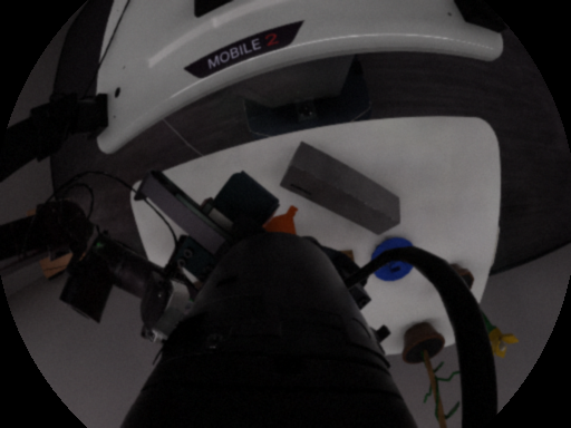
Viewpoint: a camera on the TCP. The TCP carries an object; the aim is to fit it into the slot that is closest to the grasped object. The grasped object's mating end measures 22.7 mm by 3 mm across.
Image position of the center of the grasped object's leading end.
(294, 207)

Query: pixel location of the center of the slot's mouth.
(300, 189)

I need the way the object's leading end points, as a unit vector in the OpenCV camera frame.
[0.45, -0.71, 0.54]

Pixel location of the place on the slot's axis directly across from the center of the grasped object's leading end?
(294, 206)

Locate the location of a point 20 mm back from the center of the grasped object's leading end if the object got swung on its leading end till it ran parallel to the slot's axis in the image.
(288, 224)

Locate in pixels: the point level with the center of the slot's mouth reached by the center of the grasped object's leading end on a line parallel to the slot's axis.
(300, 190)

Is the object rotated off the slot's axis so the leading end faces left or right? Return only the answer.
Right

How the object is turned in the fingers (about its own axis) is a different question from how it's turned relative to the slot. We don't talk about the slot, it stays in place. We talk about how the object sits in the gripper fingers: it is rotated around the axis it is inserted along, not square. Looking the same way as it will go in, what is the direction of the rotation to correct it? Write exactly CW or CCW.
CW

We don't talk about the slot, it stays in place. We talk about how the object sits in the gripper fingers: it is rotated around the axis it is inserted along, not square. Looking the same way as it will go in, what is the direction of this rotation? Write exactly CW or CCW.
CCW
